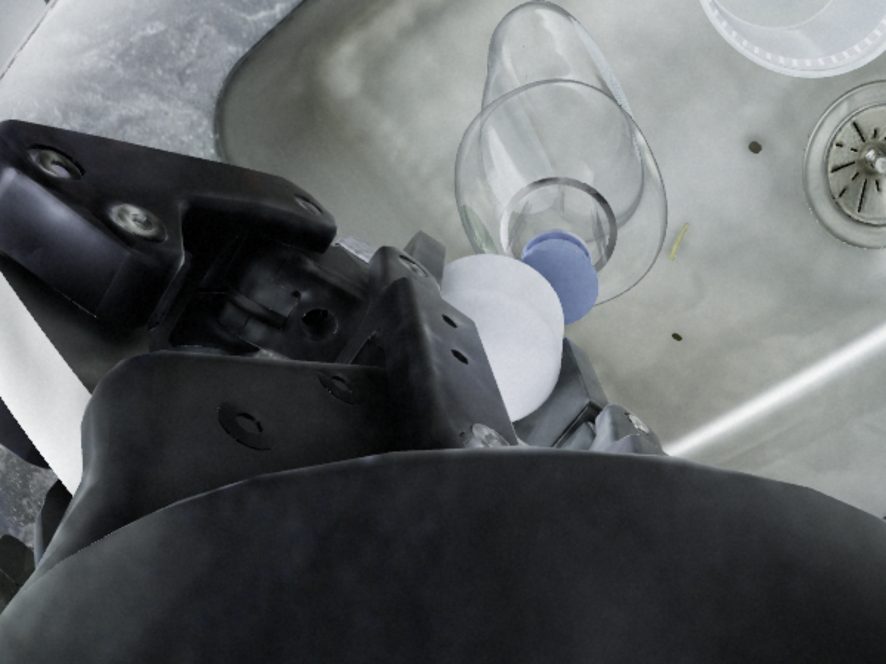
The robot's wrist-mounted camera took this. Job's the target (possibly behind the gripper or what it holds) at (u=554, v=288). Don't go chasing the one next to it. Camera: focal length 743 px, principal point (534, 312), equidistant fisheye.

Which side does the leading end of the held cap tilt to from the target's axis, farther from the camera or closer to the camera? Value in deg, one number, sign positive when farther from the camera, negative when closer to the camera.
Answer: 1
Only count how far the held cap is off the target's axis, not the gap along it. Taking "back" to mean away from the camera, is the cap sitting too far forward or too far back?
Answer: too far back
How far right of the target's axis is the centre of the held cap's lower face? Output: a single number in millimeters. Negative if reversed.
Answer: -13
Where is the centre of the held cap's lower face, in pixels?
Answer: (489, 321)
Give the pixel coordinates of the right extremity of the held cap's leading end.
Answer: (563, 332)
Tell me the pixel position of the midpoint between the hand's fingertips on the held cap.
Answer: (483, 329)
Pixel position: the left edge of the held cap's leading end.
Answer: (417, 310)
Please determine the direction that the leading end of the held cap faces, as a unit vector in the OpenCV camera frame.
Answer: [0.06, -0.46, 0.89]
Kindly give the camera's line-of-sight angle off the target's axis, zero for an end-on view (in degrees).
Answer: 27°
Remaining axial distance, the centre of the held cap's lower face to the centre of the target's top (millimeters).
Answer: 15 mm
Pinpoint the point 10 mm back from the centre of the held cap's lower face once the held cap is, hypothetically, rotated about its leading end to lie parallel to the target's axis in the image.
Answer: (484, 345)
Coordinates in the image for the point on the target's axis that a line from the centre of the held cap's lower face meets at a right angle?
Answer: (552, 319)
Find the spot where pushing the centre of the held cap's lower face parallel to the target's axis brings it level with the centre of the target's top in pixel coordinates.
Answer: (496, 290)
